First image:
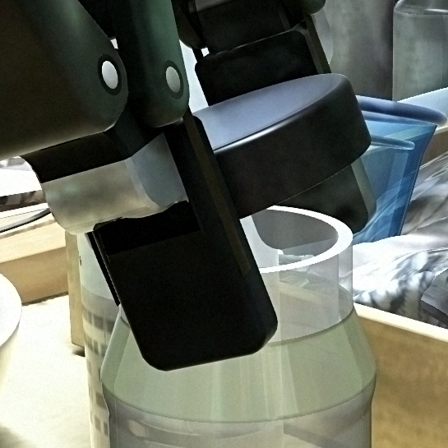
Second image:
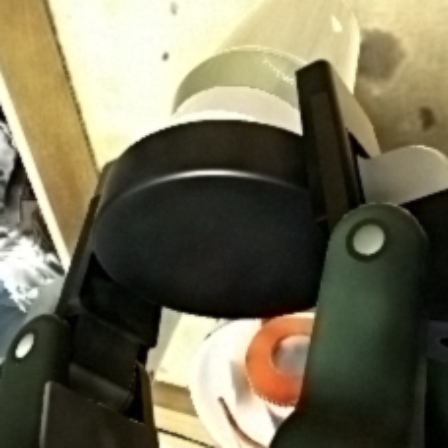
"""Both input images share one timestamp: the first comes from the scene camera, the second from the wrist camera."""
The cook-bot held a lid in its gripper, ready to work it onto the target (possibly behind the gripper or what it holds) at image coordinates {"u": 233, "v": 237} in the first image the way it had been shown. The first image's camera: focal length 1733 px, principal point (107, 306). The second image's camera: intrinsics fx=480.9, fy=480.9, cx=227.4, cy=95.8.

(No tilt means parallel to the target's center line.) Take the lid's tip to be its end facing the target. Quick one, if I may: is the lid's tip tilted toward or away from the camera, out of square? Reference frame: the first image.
Toward
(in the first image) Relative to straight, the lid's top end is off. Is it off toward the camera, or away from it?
away
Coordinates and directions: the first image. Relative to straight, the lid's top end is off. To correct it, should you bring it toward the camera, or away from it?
toward
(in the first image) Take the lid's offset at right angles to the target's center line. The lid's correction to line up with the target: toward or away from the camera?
Away
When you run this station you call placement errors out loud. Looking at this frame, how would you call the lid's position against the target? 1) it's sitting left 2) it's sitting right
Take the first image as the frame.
1
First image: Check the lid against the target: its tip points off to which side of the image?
Right
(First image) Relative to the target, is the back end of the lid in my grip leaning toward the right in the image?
No
